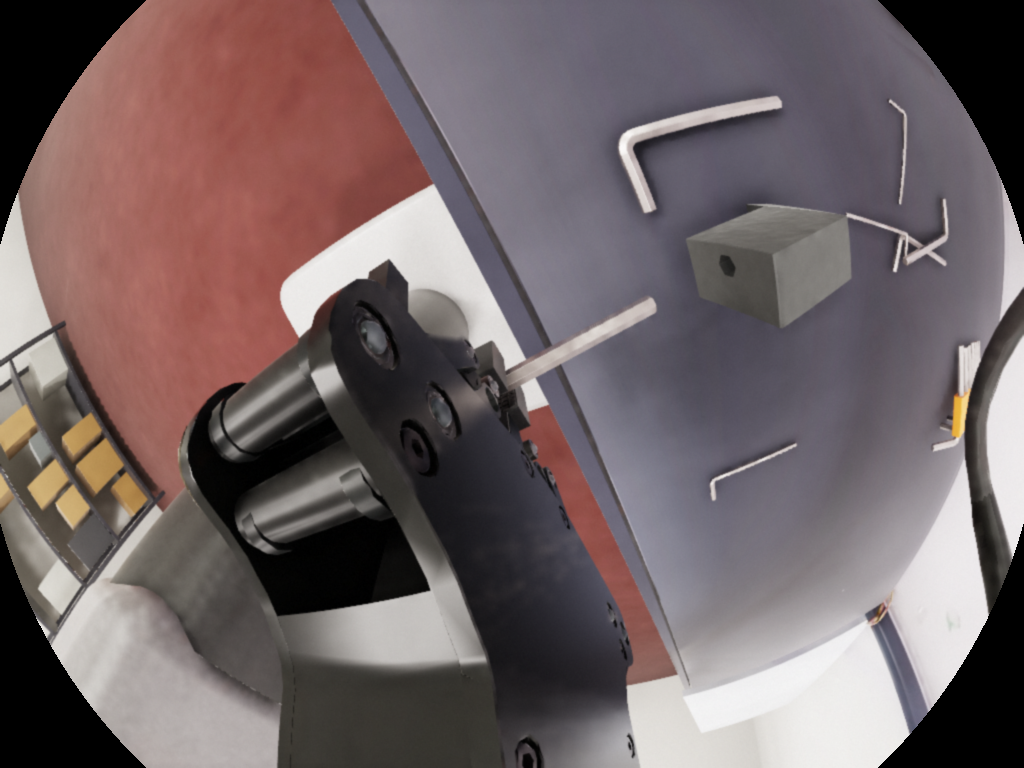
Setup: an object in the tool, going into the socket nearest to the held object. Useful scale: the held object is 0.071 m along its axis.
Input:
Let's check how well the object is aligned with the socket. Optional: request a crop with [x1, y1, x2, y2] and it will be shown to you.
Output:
[590, 180, 810, 400]
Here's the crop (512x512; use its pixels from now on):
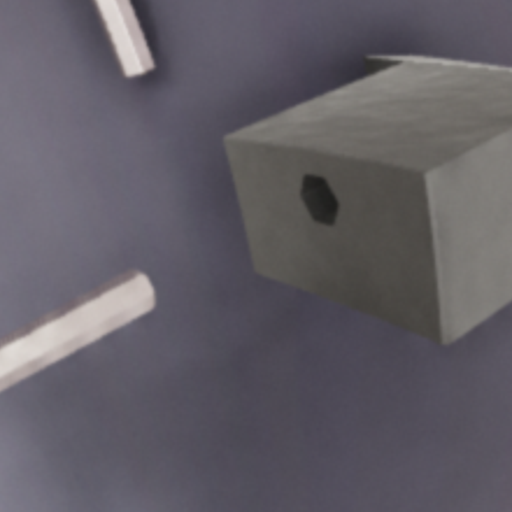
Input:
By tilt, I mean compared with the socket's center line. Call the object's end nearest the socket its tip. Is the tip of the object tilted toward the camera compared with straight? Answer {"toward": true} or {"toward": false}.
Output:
{"toward": true}
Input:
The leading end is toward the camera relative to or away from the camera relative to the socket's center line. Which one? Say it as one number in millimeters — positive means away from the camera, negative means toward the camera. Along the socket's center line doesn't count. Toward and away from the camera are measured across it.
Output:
4
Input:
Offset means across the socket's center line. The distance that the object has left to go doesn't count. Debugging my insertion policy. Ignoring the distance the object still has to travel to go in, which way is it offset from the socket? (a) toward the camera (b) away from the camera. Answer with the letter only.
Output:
b
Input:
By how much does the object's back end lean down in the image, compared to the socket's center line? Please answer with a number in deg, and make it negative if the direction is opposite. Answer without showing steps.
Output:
1
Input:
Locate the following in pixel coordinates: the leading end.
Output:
[145, 286]
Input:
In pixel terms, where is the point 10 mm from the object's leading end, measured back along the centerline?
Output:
[74, 324]
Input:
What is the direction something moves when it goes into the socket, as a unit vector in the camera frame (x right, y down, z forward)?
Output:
[0.89, -0.46, 0.01]
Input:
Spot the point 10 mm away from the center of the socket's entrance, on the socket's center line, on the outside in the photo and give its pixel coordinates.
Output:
[264, 227]
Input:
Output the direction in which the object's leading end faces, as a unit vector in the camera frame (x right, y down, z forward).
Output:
[0.88, -0.47, -0.08]
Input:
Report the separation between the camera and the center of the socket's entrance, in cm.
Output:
11.4 cm
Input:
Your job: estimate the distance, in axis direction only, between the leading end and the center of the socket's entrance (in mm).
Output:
27
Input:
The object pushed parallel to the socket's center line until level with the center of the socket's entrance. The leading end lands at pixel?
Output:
[302, 208]
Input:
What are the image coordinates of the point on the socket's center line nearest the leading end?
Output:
[158, 280]
